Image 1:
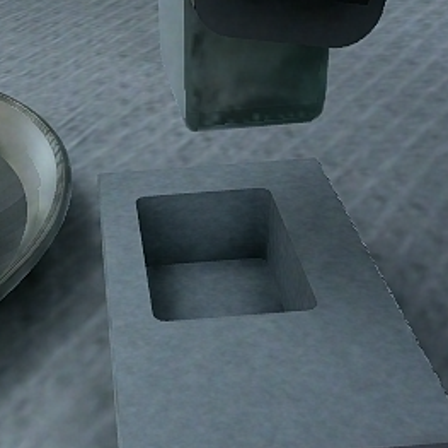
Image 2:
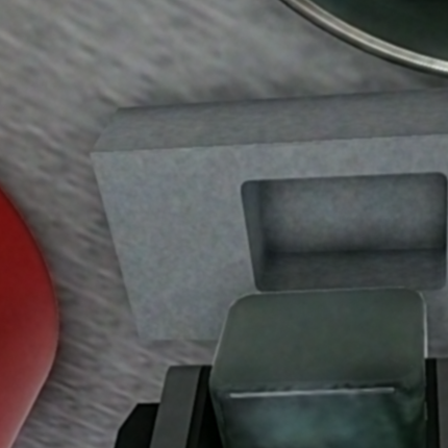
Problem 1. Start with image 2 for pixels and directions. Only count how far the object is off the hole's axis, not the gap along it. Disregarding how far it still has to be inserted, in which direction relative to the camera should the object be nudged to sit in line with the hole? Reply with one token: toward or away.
toward

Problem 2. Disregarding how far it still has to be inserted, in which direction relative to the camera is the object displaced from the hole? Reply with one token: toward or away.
away
